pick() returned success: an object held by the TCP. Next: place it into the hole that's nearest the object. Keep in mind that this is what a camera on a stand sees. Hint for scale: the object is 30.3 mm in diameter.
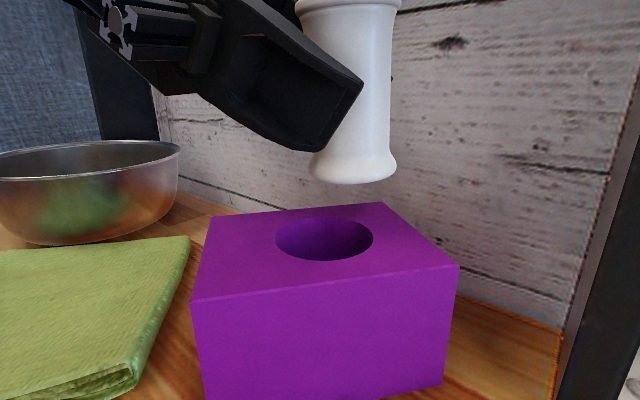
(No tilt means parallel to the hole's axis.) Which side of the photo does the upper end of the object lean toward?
The left.

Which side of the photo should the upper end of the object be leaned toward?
The right.

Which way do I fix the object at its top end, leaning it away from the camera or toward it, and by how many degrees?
Away from the camera, 2.5°

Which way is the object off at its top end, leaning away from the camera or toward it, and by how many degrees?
Toward the camera, 2.5°

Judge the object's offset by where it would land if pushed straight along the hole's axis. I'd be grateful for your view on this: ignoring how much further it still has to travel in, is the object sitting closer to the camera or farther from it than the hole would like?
farther

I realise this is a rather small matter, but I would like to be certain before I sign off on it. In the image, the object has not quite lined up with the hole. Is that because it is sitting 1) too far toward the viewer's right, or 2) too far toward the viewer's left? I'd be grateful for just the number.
1

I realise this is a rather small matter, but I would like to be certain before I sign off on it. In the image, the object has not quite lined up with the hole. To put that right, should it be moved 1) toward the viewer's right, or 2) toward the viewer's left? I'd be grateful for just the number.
2

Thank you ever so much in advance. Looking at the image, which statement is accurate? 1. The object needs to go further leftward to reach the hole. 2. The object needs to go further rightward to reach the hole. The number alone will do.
1
